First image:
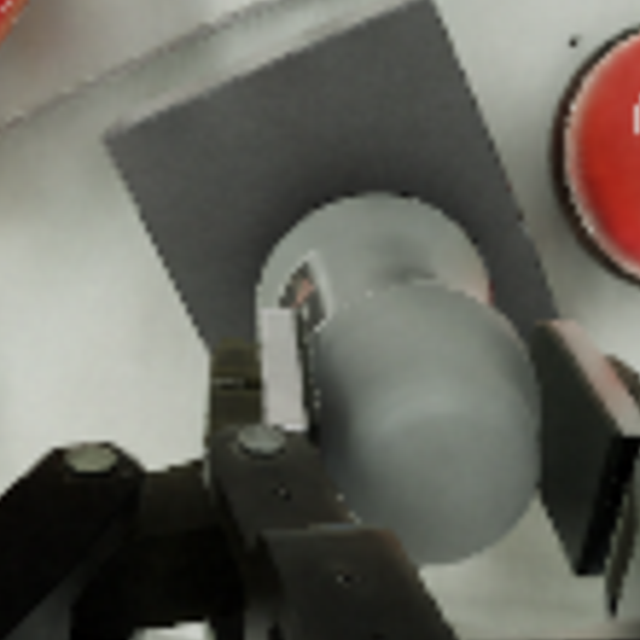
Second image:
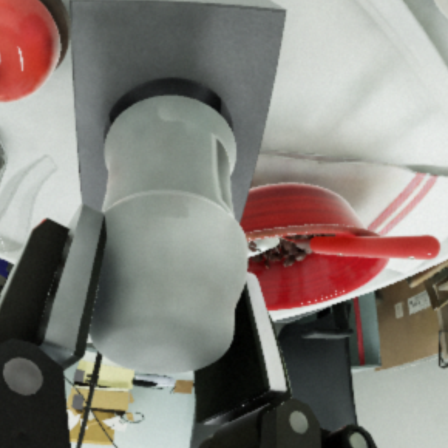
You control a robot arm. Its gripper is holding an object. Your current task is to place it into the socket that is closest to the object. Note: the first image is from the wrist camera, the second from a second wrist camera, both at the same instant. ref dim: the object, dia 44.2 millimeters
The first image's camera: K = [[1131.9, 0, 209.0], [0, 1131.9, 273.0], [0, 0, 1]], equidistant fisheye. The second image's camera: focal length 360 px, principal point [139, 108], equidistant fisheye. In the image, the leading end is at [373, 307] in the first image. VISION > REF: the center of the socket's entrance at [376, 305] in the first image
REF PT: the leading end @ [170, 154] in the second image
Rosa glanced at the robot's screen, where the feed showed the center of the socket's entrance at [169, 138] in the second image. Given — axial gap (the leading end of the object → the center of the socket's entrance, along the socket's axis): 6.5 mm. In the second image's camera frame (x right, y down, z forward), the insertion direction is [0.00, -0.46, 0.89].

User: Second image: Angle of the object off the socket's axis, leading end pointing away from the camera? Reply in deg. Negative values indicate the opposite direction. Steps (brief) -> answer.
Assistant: If it were straight, the object would be seen about 35° from end-on
It's seen about 33° from end-on
Its back end leans 35 - 33 = 2° toward the camera, so its leading end points away from the camera
Final answer: 2

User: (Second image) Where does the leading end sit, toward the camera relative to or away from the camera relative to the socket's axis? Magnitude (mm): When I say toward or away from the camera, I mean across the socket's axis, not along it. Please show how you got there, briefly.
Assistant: The second image: leading end at [170, 154], socket at [169, 138]
The first image: leading end at [373, 307], socket at [376, 305]
Let g be the gap along the axis, d the offset away from the second image's camera, and s the offset to the right in the second image
s ≈ -0.4 mm
In the second image it looks 5.4 mm out along the axis: 0.54 g + 0.84 d = 5.4
In the first image it looks 0.3 mm out along the axis: 0.35 g - 0.83 d + 0.43 s = 0.3
Solving: g = 6.6 mm, d = 2.2 mm
Final answer: Away, 2.2 mm

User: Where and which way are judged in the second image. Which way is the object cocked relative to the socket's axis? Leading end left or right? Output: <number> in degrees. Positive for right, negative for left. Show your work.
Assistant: Leading end at [170, 154]
50 mm back along its center line: [164, 272]
If it were straight, that would be at [185, 276]
The difference has a component of 19.9 px left
At about 4.37 px/mm, that's 19.9 / 4.37 = 4.6 mm
Its back end leans asin(4.6 / 50) = 5° that way, so its leading end points right
Final answer: 5
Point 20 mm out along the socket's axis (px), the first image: [380, 345]
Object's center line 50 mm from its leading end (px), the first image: [416, 420]
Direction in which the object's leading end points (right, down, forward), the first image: [0.00, -0.31, 0.95]
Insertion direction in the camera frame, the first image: [0.10, -0.32, 0.94]
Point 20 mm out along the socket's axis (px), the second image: [174, 173]
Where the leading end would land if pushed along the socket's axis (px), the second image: [168, 143]
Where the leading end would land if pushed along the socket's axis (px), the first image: [371, 295]
